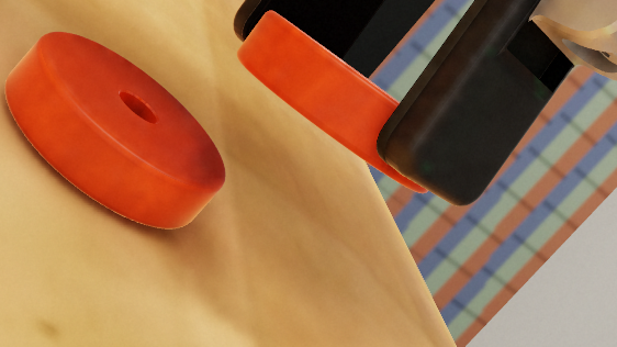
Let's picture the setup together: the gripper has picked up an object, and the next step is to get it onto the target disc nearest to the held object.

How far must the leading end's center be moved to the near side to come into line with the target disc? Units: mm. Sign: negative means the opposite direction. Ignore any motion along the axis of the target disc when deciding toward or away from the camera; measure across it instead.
-2

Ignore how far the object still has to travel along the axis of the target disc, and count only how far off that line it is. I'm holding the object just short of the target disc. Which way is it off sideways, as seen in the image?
Right.

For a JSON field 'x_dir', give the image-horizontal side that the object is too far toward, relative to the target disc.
right

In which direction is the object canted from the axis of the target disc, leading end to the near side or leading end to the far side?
Near side

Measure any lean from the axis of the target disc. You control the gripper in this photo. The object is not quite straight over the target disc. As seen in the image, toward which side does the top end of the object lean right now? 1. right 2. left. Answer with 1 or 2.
2

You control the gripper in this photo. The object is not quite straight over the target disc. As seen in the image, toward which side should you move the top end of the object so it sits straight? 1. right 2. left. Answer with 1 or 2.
1
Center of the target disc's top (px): (139, 106)
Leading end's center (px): (329, 124)
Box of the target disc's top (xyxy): [40, 29, 228, 188]
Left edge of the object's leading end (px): (234, 55)
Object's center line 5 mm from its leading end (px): (348, 98)
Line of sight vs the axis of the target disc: 72°
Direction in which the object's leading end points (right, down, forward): [-0.59, 0.81, -0.03]
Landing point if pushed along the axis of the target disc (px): (251, 210)
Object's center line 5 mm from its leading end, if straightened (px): (350, 101)
